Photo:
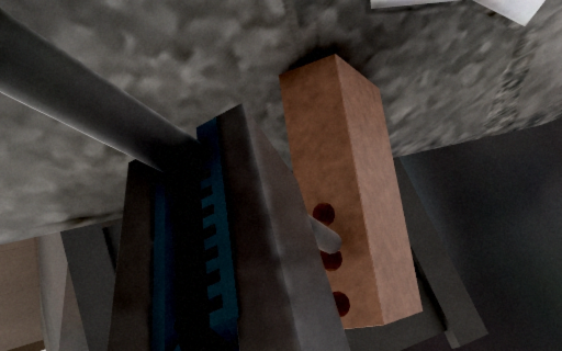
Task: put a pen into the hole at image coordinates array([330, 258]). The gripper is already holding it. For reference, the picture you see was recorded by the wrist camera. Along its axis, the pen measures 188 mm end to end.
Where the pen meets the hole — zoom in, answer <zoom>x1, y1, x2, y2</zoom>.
<zoom>280, 180, 390, 290</zoom>
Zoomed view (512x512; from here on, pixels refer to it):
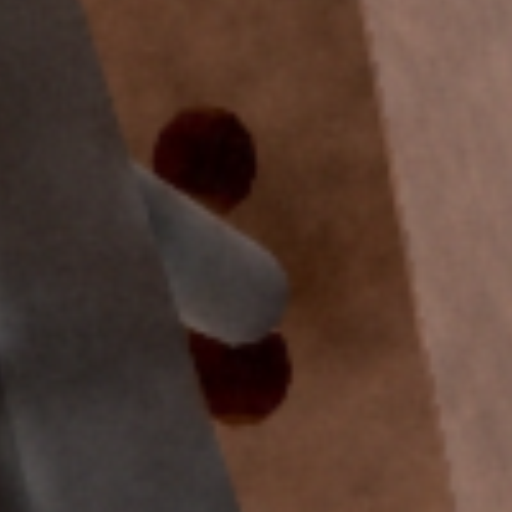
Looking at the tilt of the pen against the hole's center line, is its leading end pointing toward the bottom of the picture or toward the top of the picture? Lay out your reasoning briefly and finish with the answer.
Leading end at (245, 298)
10 mm back along its center line: (211, 278)
If it were straight, that would be at (187, 295)
The difference has a component of 17.8 px toward the top of the picture
At about 14.25 px/mm, that's 17.8 / 14.25 = 1.2 mm
Its rear end leans asin(1.2 / 10) = 7° that way, so its leading end points toward the bottom of the picture
Final answer: down
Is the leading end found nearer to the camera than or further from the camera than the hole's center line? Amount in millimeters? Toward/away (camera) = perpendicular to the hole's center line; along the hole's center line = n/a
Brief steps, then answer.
Leading end at (245, 298), hole at (236, 367)
Gap along the axis ≈ 5.1 mm
Pushed straight in, it lands at (273, 299)
Its miss has a component of 37.1 px nearer to the camera
Scale that way ≈ 12.04 px/mm
Offset = 37.1 / 12.04 = 3.1 mm
Final answer: nearer, 3.1 mm
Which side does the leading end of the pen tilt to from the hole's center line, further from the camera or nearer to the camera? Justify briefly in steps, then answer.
Leading end at (245, 298)
10 mm back along its center line: (211, 278)
If it were straight, that would be at (187, 295)
The difference has a component of 22.5 px nearer to the camera
At about 12.83 px/mm, that's 22.5 / 12.83 = 1.8 mm
Its rear end leans asin(1.8 / 10) = 10° that way, so its leading end points further from the camera
Final answer: further
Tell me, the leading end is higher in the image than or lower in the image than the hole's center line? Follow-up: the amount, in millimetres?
higher, 5.2 mm
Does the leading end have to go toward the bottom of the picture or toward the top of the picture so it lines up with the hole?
down
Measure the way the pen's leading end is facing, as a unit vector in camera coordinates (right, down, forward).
[0.33, 0.26, 0.91]
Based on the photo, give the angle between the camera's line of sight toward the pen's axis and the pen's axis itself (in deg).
16 degrees
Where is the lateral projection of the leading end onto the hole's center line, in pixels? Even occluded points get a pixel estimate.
(208, 368)
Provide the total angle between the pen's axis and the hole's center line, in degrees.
12 degrees
